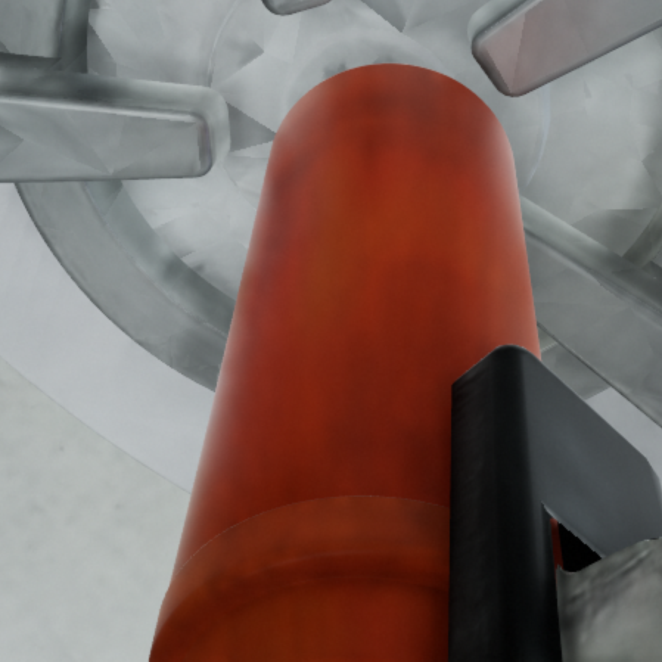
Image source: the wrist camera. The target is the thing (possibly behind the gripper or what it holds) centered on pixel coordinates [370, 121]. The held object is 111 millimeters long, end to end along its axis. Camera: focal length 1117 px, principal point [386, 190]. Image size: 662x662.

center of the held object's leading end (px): [391, 173]
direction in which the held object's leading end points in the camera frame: [0.04, -0.48, 0.88]
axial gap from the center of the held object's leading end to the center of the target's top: 17.7 mm
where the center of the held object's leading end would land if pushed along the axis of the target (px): [406, 125]
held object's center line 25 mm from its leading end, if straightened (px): [365, 259]
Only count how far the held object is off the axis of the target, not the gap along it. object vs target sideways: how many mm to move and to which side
5.7 mm, left
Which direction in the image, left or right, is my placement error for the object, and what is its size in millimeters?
Right, 5.7 mm
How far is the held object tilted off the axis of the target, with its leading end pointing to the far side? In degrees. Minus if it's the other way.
0
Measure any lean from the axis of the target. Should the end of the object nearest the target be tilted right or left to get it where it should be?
right
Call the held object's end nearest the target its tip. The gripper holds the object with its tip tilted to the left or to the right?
The tip is tilted to the left.
